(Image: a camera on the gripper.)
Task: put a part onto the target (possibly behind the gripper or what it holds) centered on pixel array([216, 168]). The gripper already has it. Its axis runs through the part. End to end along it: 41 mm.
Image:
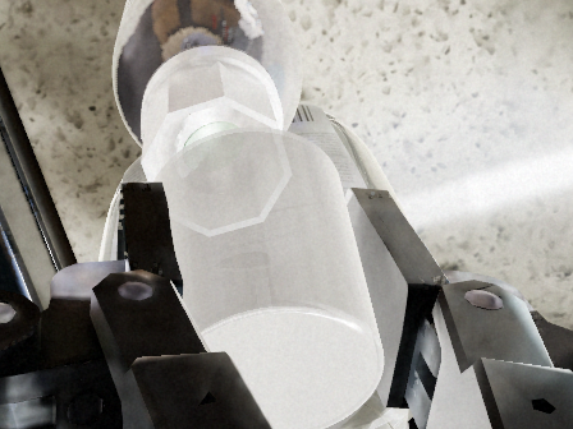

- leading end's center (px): [243, 204]
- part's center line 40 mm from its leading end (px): [274, 375]
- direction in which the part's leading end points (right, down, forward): [-0.01, -0.66, 0.75]
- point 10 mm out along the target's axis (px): [218, 186]
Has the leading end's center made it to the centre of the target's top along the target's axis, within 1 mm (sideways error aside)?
no
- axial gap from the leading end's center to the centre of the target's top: 15.6 mm
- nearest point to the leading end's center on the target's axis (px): [219, 197]
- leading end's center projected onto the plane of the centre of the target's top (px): [238, 174]
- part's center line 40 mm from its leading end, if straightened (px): [261, 308]
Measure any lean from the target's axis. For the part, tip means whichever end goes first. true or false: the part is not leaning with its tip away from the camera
true
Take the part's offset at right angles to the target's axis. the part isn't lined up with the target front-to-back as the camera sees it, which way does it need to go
forward, toward the camera
